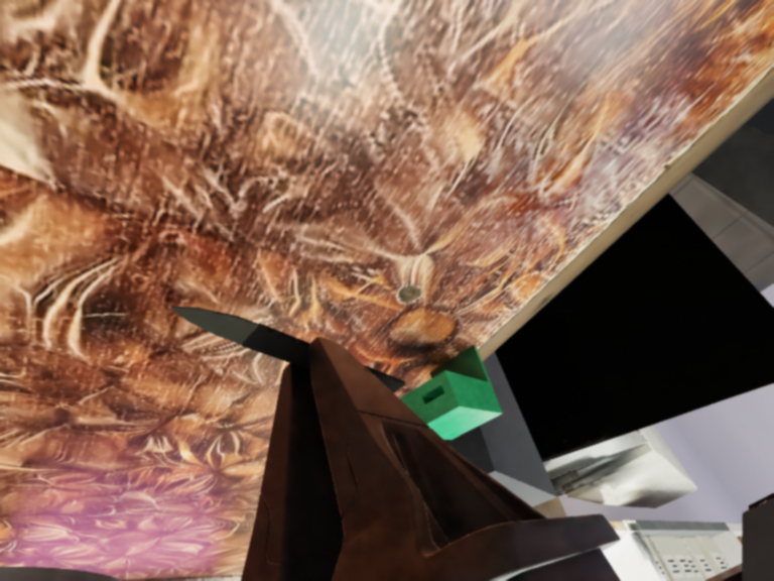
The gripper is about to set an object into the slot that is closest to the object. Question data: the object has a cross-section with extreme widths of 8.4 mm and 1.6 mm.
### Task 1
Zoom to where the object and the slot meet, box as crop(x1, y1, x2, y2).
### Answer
crop(370, 350, 480, 460)
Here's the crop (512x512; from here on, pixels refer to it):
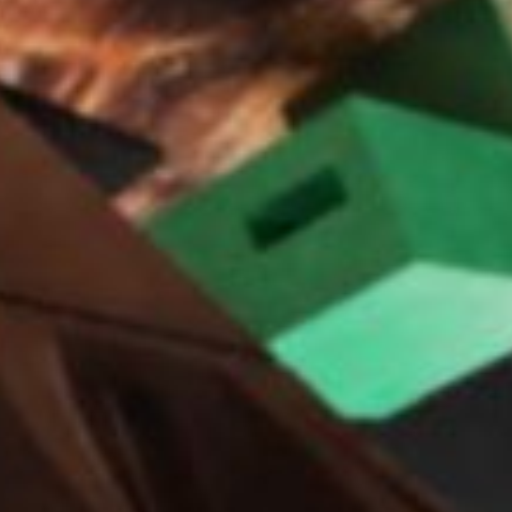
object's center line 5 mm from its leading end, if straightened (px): (85, 175)
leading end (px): (126, 182)
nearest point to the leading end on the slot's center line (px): (112, 174)
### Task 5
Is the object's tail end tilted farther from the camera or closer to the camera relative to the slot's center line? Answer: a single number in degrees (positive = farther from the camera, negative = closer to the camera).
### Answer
3.1
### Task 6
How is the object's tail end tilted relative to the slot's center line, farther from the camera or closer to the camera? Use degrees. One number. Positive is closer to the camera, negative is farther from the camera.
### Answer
-3.1
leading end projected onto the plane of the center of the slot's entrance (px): (308, 215)
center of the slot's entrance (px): (295, 208)
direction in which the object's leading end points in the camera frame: [0.65, 0.40, 0.64]
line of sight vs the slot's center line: 33.9°
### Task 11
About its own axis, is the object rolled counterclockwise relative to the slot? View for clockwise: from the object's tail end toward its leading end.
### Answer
yes
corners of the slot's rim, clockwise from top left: (242, 216), (334, 161), (349, 200), (256, 254)
